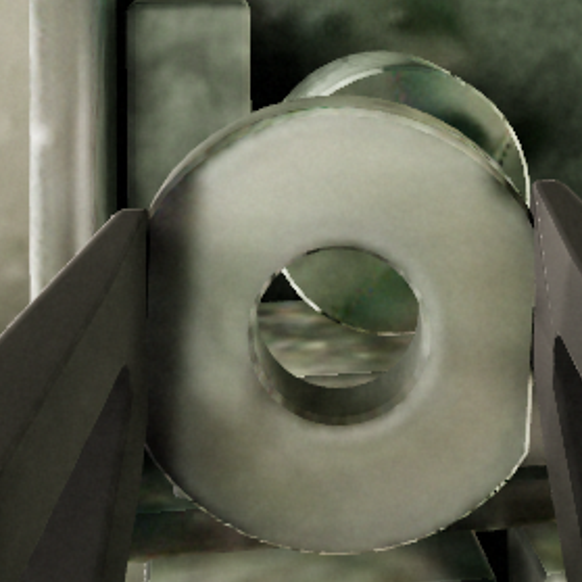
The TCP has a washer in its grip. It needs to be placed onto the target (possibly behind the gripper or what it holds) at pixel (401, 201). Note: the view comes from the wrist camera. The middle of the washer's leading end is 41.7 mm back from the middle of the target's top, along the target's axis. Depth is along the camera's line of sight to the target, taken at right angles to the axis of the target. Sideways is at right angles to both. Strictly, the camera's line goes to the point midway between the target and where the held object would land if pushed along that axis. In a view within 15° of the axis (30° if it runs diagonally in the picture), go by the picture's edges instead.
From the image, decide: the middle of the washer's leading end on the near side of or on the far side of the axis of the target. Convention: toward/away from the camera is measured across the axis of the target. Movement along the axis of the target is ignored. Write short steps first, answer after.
Leading end at [338, 306], target at [401, 201]
Gap along the axis ≈ 41.7 mm
Pushed straight on, it lands at [301, 204]
Its miss has a component of 47.6 px to the near side
Scale that way ≈ 6.64 px/mm
Offset = 47.6 / 6.64 = 7.2 mm
Final answer: Near side

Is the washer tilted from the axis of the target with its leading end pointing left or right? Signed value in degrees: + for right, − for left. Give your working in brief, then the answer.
Leading end at [338, 306]
10 mm back along its center line: [337, 349]
If it were straight, that would be at [351, 343]
The difference has a component of 15.2 px left
At about 10.4 px/mm, that's 15.2 / 10.4 = 1.5 mm
Its back end leans asin(1.5 / 10) = 9° that way, so its leading end points right
Final answer: 9

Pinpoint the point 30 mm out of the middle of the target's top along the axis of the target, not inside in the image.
[447, 266]

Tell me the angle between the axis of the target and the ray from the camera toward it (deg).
18°

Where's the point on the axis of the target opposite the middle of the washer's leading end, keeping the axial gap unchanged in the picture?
[472, 300]
